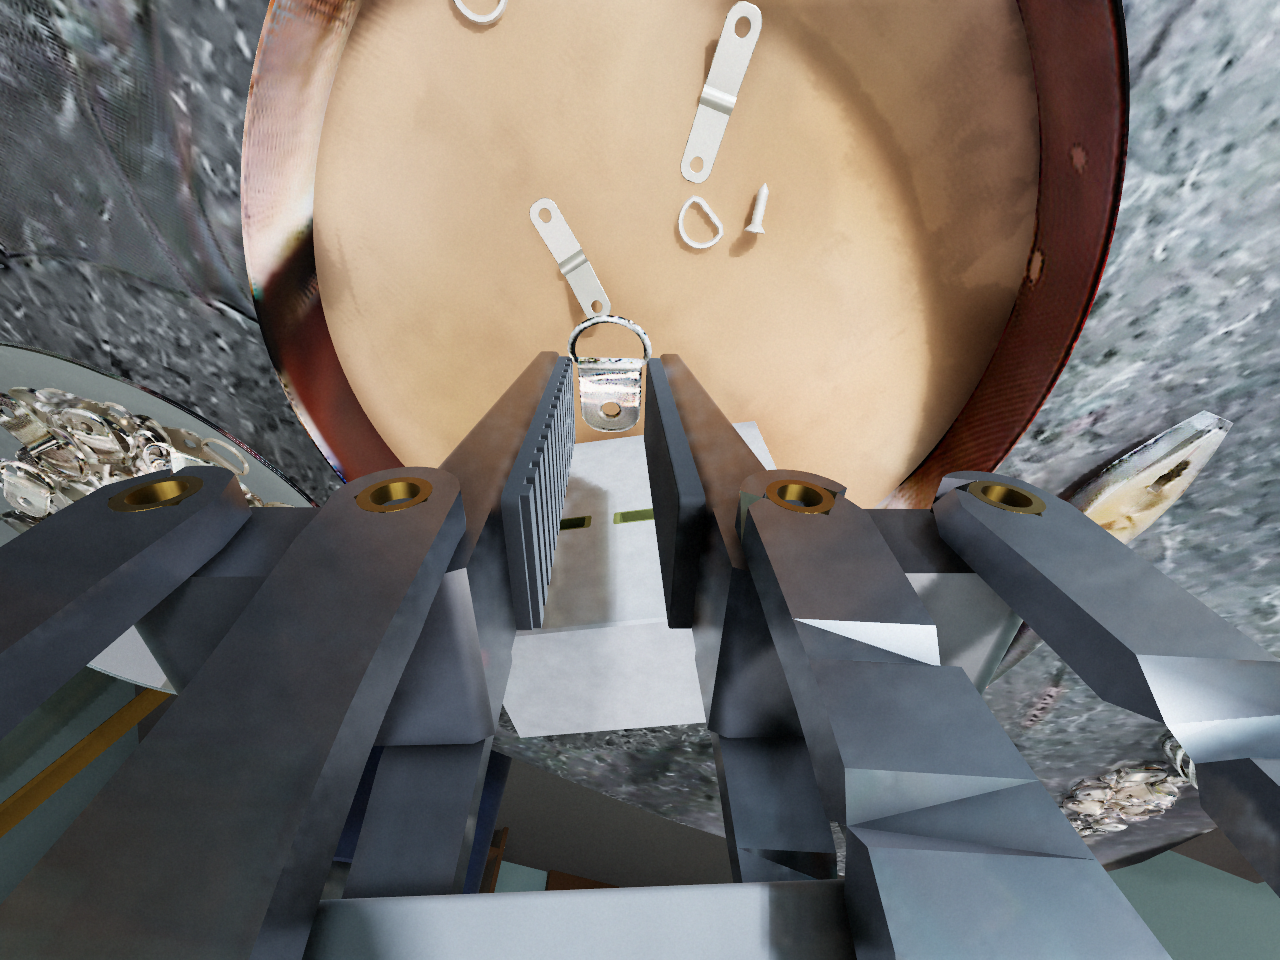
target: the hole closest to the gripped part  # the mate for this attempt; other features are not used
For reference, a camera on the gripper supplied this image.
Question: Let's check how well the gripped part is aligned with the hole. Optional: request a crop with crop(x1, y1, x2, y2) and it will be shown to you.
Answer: crop(480, 210, 800, 530)
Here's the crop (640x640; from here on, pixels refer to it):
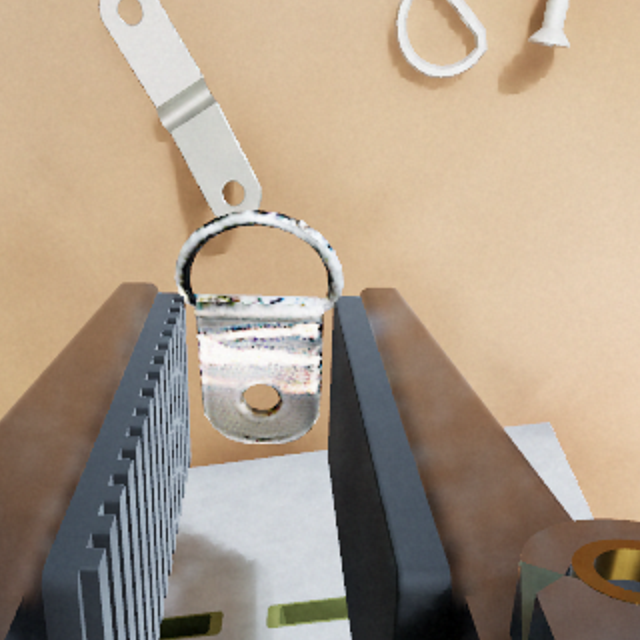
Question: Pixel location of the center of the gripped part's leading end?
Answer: (262, 442)
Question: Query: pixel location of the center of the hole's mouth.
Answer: (336, 608)
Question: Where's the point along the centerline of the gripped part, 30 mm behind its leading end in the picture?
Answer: (258, 215)
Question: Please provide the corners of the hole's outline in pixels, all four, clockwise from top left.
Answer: (279, 605), (394, 592), (396, 611), (278, 625)
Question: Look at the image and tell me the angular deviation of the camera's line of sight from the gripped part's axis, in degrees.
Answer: 51.1 degrees
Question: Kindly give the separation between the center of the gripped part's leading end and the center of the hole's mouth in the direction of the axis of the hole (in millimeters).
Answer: 26.9 mm
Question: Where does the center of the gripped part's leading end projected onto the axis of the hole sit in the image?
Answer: (307, 437)
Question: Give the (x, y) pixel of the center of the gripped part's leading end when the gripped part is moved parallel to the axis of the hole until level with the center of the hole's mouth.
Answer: (296, 612)
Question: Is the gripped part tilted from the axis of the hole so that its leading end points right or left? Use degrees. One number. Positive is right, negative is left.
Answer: -8.4
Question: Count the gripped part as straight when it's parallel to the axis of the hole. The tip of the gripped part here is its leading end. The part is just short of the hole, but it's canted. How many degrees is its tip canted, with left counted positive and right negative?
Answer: +8.4°
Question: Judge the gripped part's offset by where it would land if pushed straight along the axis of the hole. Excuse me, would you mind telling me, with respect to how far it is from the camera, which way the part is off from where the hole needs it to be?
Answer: Too far from the camera
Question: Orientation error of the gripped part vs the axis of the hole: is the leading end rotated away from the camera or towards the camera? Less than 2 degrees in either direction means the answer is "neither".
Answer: away
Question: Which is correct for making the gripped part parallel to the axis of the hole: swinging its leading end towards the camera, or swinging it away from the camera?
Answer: towards
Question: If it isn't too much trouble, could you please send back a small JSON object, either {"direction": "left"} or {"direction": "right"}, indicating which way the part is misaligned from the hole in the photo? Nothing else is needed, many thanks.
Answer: {"direction": "left"}
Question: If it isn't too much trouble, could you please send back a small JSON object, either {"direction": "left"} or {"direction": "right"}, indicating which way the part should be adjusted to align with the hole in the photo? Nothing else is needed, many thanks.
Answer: {"direction": "right"}
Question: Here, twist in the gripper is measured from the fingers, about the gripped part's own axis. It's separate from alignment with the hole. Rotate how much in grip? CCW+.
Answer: +2.9°
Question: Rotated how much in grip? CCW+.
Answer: -2.9°
